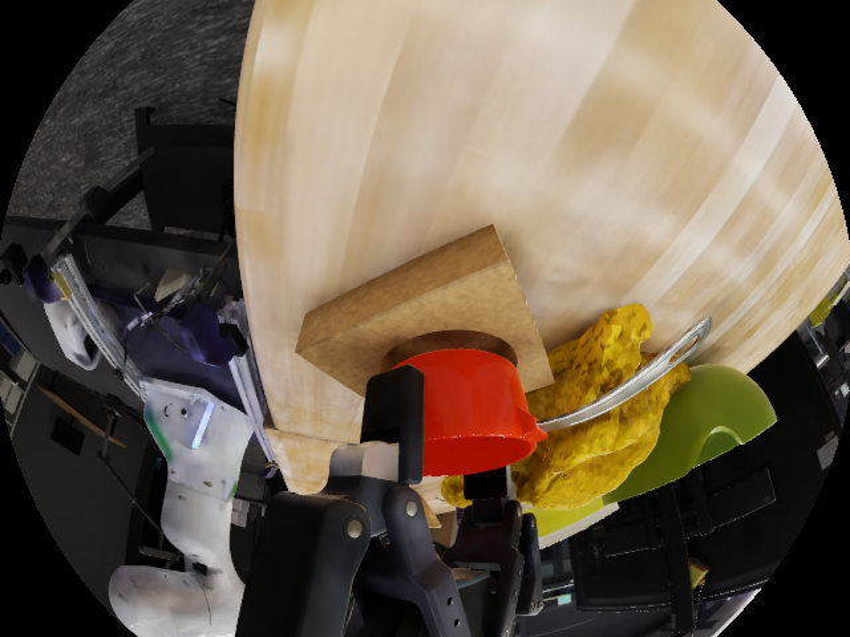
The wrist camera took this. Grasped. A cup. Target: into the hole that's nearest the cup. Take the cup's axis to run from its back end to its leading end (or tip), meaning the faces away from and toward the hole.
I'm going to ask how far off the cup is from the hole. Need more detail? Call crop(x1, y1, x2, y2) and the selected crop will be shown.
crop(330, 220, 600, 490)
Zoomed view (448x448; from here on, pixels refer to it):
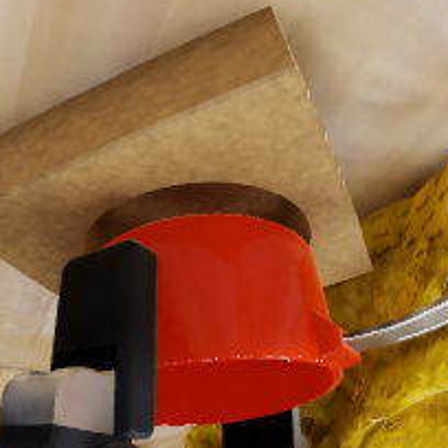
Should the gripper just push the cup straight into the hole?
Yes. It's lined up and straight, so push it straight in.
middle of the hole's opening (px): x=197, y=256
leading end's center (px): x=199, y=277
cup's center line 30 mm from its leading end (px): x=208, y=387
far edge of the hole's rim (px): x=201, y=304
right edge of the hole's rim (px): x=310, y=243
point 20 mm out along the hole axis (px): x=203, y=324
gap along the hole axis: 6.3 mm
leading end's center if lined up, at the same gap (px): x=199, y=276
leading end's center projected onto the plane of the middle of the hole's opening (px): x=197, y=256
